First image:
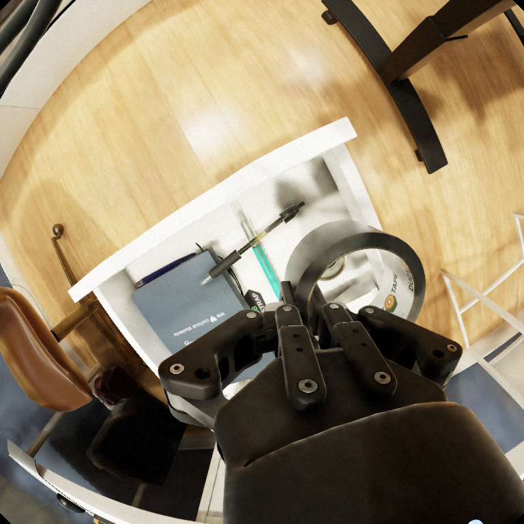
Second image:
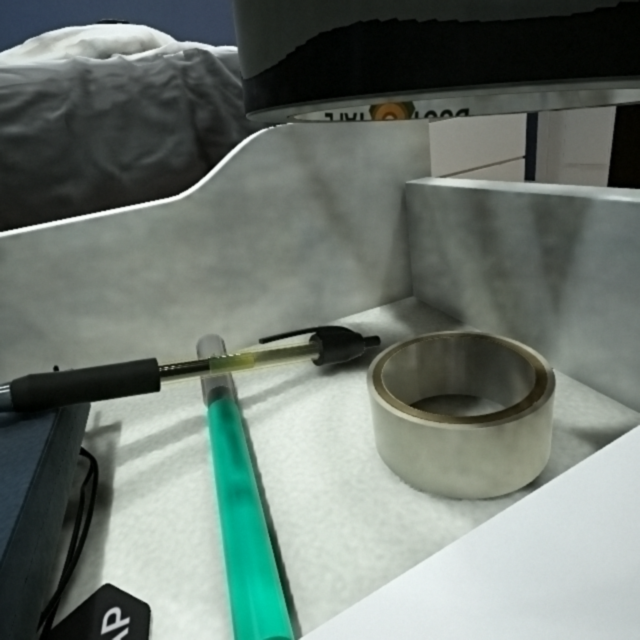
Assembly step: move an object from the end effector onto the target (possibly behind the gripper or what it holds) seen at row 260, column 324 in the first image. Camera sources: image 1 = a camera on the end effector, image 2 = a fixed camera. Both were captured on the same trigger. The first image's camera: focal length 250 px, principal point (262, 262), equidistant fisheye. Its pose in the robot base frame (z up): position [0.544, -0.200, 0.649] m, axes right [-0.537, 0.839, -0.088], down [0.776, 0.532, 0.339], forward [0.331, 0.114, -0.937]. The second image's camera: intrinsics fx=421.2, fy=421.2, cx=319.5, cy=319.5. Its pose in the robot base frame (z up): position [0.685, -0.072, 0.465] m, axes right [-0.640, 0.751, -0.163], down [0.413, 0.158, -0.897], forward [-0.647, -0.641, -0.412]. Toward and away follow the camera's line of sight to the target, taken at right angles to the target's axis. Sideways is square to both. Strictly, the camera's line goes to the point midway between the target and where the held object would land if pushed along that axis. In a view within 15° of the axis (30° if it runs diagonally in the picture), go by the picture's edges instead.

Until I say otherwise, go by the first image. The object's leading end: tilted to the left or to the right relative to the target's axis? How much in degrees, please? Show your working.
Leading end at (342, 278)
30 mm back along its center line: (355, 293)
If it were straight, that would be at (351, 294)
The difference has a component of 4.4 px to the right
At about 1.38 px/mm, that's 4.4 / 1.38 = 3.2 mm
Its rear end leans asin(3.2 / 30) = 6° that way, so its leading end points to the left
=> Left, 6 deg

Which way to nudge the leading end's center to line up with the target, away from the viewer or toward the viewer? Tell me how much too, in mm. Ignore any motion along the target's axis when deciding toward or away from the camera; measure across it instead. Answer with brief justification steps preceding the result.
The first image: leading end at (342, 278), target at (324, 260)
The second image: leading end at (464, 113), target at (454, 369)
Let g be the gap along the axis, d the offset away from the first image's camera, and s the offset to the right in the first image
s ≈ 7.9 mm
In the first image it looks 19.3 mm out along the axis: 0.37 g + 0.93 d - 0.04 s = 19.3
In the second image it looks 56.8 mm out along the axis: 0.84 g - 0.43 d + 0.32 s = 56.8
Solving: g = 62.6 mm, d = -3.8 mm
=> Away, 3.8 mm
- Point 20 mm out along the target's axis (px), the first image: (327, 267)
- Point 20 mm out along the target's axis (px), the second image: (451, 302)
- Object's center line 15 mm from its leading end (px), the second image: (470, 34)
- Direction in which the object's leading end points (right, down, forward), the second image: [0.05, 0.91, 0.41]
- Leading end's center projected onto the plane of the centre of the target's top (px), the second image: (469, 355)
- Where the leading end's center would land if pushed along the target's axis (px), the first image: (330, 254)
